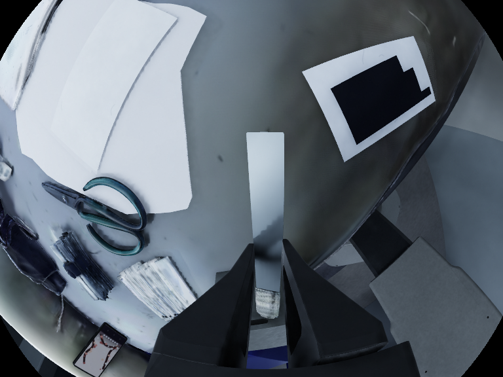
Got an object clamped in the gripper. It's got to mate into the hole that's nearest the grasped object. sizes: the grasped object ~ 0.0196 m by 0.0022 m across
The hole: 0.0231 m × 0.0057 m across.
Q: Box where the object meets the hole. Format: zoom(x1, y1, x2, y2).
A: zoom(220, 270, 320, 370)
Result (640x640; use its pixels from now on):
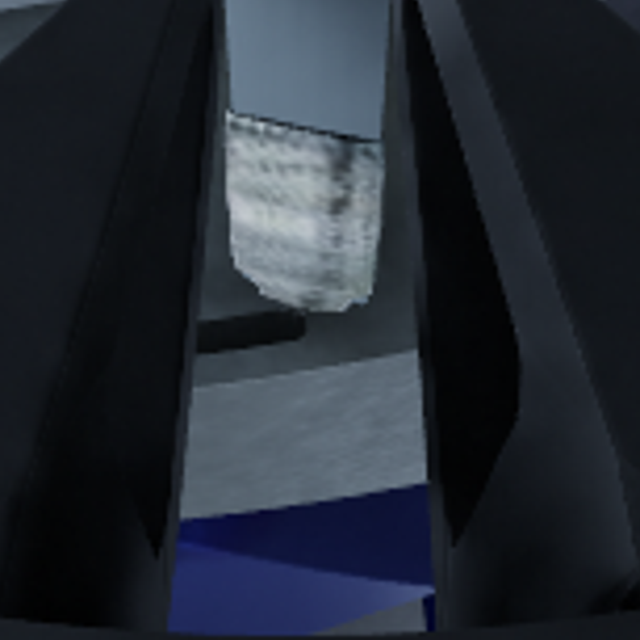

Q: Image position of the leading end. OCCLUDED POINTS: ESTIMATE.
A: (303, 301)

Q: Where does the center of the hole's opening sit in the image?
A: (224, 334)

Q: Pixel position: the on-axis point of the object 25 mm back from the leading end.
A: (303, 210)

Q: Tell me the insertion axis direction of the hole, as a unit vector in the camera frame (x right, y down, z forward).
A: [0.21, 0.90, 0.39]

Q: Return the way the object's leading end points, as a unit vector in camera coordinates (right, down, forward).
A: [0.05, 0.91, 0.40]

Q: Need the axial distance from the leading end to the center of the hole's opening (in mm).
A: 3.1 mm

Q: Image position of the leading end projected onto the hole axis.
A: (220, 325)

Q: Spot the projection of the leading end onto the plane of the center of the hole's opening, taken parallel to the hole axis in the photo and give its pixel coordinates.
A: (306, 311)

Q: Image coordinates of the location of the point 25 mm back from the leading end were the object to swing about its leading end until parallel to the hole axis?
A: (271, 211)

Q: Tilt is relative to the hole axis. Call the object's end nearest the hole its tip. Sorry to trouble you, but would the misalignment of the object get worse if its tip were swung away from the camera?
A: Yes

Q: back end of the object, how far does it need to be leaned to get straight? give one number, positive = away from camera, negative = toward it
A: +3.3°

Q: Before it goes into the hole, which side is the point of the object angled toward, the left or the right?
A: It's angled toward the left.

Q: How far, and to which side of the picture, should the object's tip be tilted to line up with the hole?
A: 8.5° to the right

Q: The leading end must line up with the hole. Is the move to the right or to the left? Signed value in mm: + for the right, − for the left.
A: -11.8

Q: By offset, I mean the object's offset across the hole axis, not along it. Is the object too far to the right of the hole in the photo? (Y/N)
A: Y

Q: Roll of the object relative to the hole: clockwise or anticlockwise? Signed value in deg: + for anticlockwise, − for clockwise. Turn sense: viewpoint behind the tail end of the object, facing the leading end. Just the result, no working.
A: -22.3

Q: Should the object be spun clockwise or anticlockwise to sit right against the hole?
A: anticlockwise
